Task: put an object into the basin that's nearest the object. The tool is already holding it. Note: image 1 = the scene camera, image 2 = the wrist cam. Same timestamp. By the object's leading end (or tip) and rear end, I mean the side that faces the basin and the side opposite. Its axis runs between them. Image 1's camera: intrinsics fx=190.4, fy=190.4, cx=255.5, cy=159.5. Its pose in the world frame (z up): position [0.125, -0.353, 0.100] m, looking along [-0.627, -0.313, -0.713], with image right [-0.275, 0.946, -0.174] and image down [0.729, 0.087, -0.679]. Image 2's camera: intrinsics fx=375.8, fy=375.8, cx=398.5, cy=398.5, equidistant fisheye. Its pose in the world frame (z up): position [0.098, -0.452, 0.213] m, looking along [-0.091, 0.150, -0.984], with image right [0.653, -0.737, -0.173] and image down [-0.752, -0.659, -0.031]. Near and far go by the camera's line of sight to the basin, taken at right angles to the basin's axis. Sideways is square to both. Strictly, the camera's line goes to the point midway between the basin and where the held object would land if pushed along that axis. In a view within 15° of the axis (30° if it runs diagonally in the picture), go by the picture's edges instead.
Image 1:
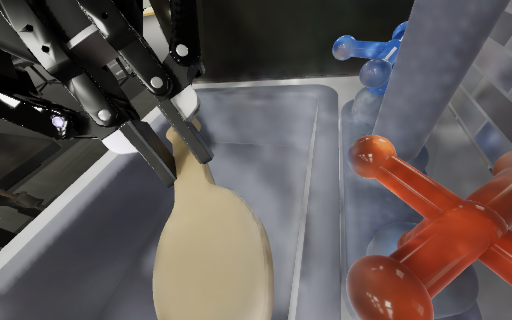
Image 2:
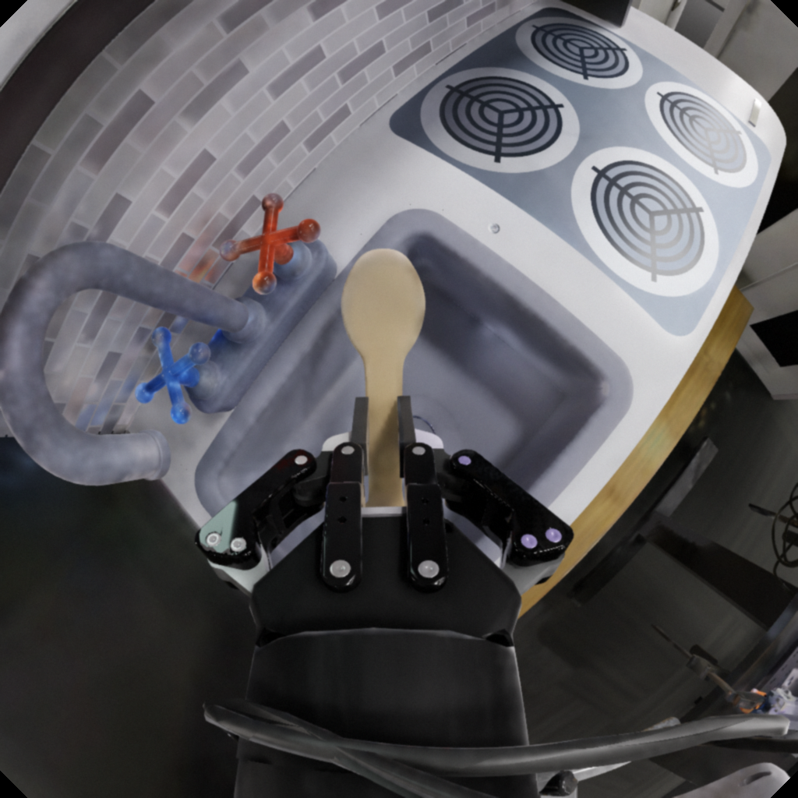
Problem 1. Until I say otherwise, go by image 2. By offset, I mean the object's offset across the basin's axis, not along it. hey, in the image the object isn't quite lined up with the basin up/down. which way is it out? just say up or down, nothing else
up
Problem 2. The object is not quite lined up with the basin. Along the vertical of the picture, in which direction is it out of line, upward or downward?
Upward
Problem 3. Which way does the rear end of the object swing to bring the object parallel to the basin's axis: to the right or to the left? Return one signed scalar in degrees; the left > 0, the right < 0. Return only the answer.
11.2
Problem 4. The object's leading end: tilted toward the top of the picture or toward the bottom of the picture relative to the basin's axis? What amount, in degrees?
8.9 degrees up
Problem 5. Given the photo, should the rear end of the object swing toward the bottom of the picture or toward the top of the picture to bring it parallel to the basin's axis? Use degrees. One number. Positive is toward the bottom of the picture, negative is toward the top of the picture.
-8.9
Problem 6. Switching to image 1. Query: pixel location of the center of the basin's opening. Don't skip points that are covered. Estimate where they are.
(201, 171)
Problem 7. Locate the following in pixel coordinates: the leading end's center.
(194, 182)
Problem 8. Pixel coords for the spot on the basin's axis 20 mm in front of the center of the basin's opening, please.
(190, 152)
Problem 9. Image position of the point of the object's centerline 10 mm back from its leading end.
(183, 171)
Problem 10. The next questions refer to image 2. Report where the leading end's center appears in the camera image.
(388, 400)
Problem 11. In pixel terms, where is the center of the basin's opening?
(389, 444)
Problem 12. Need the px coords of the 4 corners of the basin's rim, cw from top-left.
(414, 220), (618, 387), (367, 645), (203, 483)
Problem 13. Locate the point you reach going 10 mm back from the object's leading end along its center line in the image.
(388, 402)
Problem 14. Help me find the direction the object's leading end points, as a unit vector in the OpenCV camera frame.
[-0.02, -0.12, 0.99]
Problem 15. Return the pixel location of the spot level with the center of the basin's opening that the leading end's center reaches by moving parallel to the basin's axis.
(395, 401)
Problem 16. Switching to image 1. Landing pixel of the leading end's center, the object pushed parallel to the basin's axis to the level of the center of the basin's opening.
(205, 199)
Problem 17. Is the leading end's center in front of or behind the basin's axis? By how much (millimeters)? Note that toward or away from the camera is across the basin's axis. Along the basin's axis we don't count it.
24.2 mm in front
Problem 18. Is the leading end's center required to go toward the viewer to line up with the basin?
no
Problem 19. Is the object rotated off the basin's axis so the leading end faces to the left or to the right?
right
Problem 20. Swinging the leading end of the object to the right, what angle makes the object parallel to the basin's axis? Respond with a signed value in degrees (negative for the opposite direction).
-9.6
